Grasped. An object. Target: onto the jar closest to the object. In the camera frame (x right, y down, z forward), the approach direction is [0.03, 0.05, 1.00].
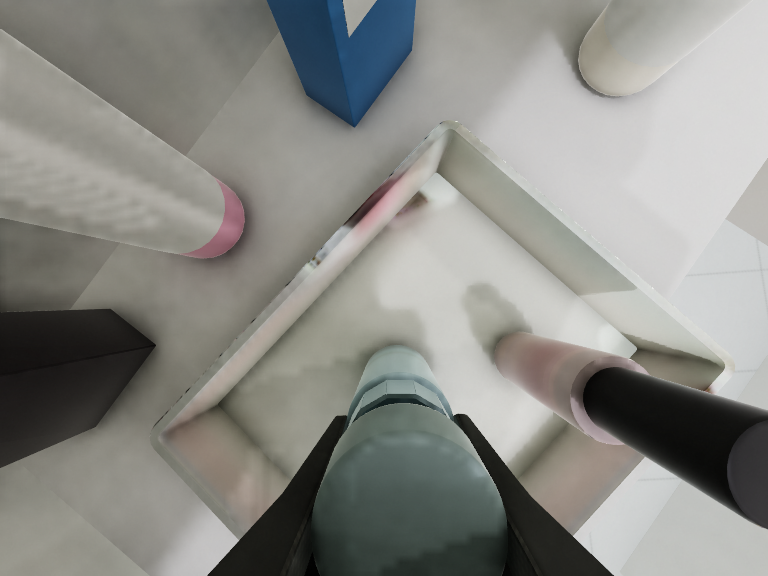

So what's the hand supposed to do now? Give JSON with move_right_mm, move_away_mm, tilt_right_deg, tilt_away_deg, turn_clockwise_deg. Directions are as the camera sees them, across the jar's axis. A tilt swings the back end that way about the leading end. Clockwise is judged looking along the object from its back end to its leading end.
{"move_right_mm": -0.3, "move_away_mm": -2.4, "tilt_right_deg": -1, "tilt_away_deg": 0, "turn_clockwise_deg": 0}
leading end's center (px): (404, 479)
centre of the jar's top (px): (401, 452)
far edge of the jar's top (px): (405, 513)
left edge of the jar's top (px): (343, 454)
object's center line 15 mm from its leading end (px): (408, 532)
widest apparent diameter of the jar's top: 121 px
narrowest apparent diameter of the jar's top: 115 px
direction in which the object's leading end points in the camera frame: [0.03, 0.05, 1.00]
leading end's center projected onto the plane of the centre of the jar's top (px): (403, 460)
